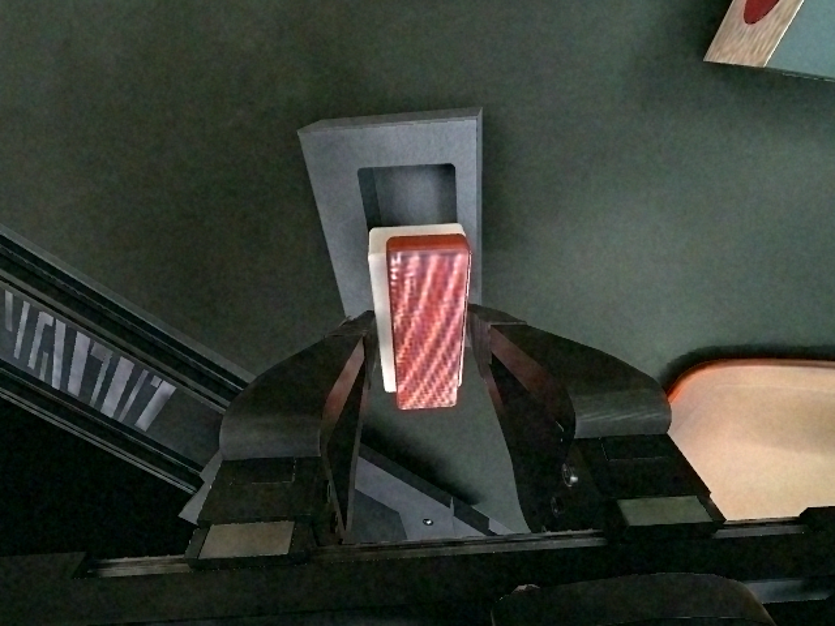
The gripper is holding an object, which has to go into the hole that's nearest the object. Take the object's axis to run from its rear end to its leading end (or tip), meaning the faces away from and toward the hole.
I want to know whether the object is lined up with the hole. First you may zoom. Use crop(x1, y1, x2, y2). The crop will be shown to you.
crop(310, 60, 710, 460)
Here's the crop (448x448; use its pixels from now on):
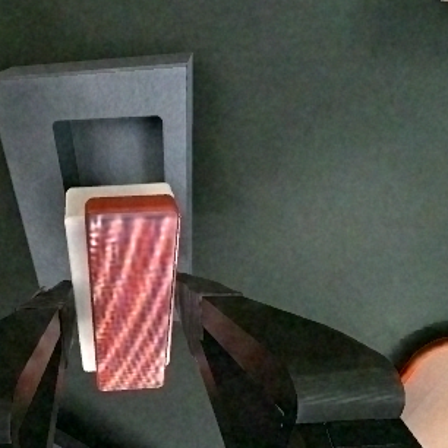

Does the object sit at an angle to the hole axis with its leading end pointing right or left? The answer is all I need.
Left

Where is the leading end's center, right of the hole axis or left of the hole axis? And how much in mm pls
Right, 8 mm

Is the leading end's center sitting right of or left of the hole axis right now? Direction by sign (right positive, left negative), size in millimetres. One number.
+8

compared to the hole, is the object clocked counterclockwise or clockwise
clockwise

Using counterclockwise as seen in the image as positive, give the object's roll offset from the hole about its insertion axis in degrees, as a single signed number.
-5

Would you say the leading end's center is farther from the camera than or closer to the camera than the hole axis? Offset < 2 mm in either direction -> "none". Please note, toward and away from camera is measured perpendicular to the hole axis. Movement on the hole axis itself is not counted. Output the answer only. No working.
Farther

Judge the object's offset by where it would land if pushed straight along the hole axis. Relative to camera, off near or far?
Far
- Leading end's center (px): [120, 268]
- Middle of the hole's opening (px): [116, 219]
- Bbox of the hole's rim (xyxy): [51, 115, 169, 298]
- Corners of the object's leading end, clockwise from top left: [65, 186], [169, 180], [161, 329], [83, 334]
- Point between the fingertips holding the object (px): [122, 283]
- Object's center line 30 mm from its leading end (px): [127, 323]
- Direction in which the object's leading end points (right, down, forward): [-0.07, -0.63, 0.77]
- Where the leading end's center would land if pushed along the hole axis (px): [124, 256]
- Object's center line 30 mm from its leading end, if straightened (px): [102, 319]
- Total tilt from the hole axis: 16 deg
